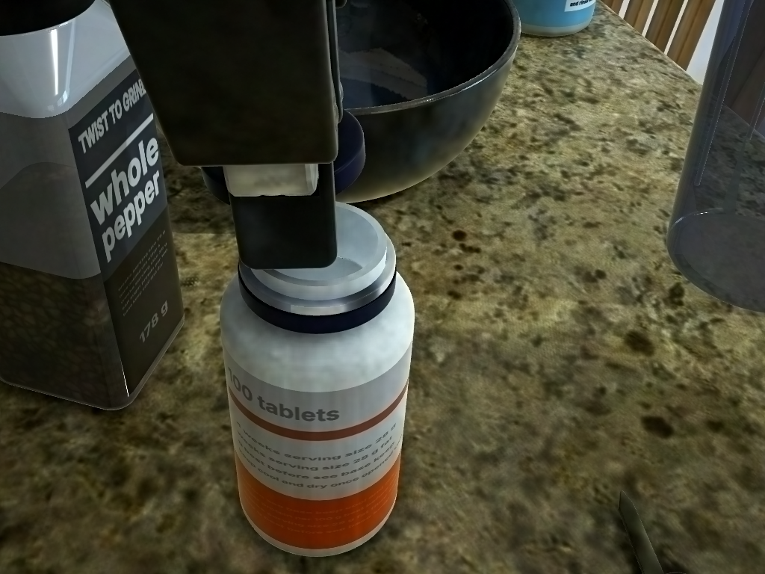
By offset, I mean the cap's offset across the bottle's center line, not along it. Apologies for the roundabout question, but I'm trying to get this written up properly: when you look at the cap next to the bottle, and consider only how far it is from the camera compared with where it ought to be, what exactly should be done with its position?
Move it closer to the camera
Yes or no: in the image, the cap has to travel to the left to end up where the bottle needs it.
No
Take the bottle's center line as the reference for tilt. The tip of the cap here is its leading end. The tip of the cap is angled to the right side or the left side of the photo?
It is angled to the right side.
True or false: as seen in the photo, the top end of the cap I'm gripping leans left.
True
